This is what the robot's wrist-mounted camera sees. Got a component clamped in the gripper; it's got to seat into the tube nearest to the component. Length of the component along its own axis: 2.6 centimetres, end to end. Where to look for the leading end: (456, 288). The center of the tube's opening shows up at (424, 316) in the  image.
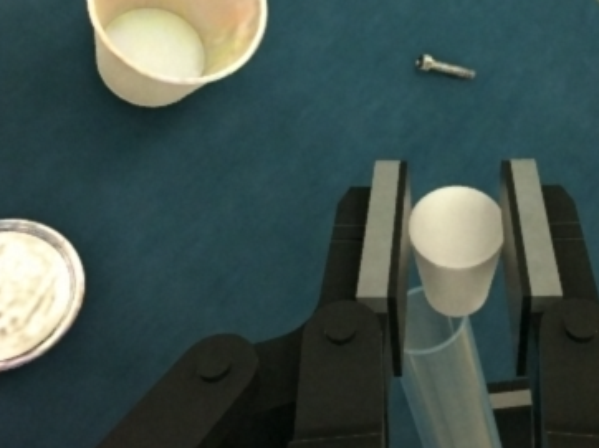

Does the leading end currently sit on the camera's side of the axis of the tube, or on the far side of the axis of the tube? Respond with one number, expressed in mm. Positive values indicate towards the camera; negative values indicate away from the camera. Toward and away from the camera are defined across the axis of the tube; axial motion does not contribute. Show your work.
Leading end at (456, 288), tube at (424, 316)
Gap along the axis ≈ 8.5 mm
Pushed straight in, it lands at (462, 312)
Its miss has a component of 7.8 px towards the camera
Scale that way ≈ 3.16 px/mm
Offset = 7.8 / 3.16 = 2.5 mm
=> 2.5
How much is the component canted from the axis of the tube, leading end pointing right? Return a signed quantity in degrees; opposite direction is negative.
-7
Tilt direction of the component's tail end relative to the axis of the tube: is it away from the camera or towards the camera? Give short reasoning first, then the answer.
Leading end at (456, 288)
20 mm back along its center line: (456, 240)
If it were straight, that would be at (439, 224)
The difference has a component of 17.0 px towards the camera
At about 3.06 px/mm, that's 17.0 / 3.06 = 5.6 mm
Its tail end leans asin(5.6 / 20) = 16° that way, so its leading end points away from the camera
=> towards
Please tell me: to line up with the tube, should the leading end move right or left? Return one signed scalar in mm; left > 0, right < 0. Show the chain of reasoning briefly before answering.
Leading end at (456, 288), tube at (424, 316)
Gap along the axis ≈ 8.5 mm
Pushed straight in, it lands at (462, 312)
Its miss has a component of 37.4 px right
Scale that way ≈ 4.11 px/mm
Offset = 37.4 / 4.11 = 9.1 mm
=> 9.1
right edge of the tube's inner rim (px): (461, 305)
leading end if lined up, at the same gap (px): (417, 291)
